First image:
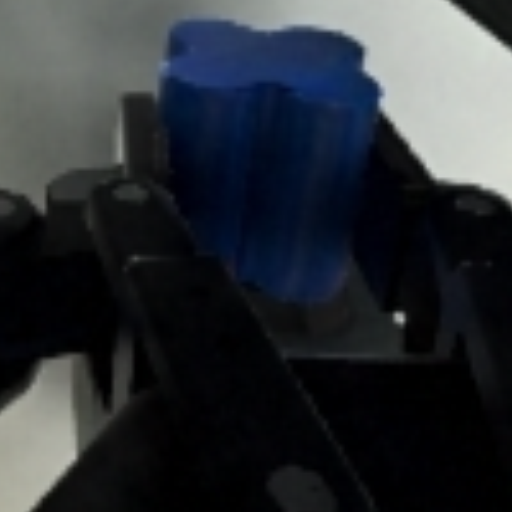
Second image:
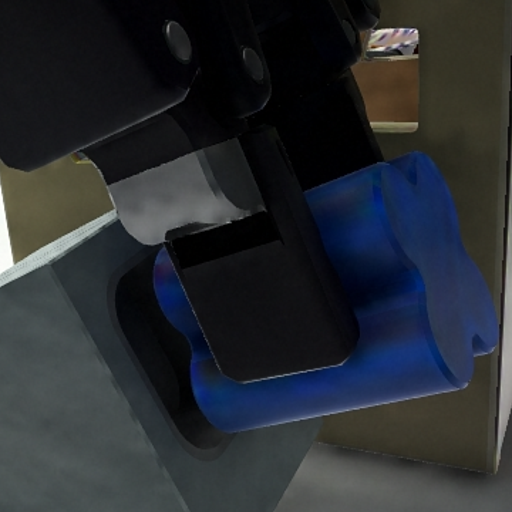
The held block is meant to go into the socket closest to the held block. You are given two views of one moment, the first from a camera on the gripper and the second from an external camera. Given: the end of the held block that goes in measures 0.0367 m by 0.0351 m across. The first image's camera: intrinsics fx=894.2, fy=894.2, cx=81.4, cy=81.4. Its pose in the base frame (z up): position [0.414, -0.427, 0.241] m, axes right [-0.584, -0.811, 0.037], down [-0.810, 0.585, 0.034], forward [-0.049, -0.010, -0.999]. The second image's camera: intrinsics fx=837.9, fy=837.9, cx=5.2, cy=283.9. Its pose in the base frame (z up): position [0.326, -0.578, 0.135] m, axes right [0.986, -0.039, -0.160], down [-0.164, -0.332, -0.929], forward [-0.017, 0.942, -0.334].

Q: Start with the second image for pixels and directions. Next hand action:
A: Tilt the held block's tail end 3.6° up in the image, pivoting on its leading end. Roll it 9.6° counterclockwise, as seen from its tail end. Then slide it straight in.
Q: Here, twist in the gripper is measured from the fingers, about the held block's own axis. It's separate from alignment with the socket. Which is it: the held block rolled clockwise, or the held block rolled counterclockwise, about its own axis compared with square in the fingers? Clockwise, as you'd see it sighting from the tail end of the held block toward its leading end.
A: clockwise
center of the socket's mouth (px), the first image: (237, 270)
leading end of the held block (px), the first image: (241, 244)
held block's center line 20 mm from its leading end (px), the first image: (253, 153)
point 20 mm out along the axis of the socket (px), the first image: (250, 186)
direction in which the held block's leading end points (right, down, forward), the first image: [-0.04, 0.91, 0.40]
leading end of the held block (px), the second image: (221, 325)
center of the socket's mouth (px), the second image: (193, 337)
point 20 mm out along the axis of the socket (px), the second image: (285, 303)
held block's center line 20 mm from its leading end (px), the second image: (323, 295)
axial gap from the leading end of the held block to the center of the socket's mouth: 0.67 cm
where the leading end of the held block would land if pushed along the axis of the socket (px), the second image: (192, 335)
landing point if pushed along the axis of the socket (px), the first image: (237, 271)
